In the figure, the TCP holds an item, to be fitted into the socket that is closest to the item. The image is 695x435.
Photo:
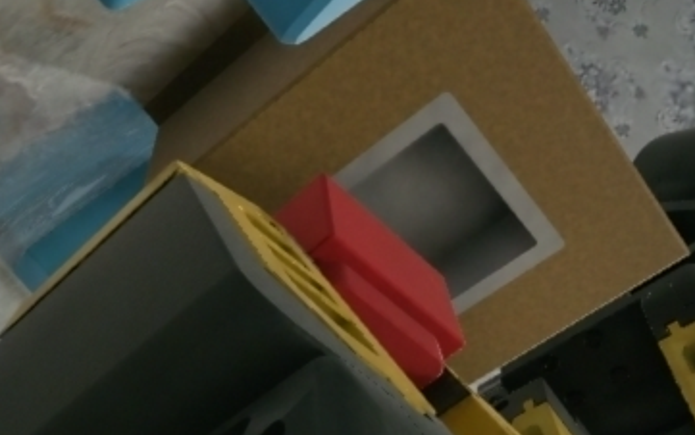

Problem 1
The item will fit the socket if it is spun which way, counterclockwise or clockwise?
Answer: clockwise

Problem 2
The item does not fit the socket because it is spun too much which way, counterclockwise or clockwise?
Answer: counterclockwise

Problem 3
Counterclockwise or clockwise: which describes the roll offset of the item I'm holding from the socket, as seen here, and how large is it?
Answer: Counterclockwise, 5°.

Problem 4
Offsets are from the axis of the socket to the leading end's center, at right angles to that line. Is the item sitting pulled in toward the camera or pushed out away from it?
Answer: Pulled in toward the camera, 6 mm.

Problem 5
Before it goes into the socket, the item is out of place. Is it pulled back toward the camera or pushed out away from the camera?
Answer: Pulled back

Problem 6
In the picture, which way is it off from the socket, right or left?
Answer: left

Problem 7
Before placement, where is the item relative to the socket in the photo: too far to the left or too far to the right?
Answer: It's too far to the left.
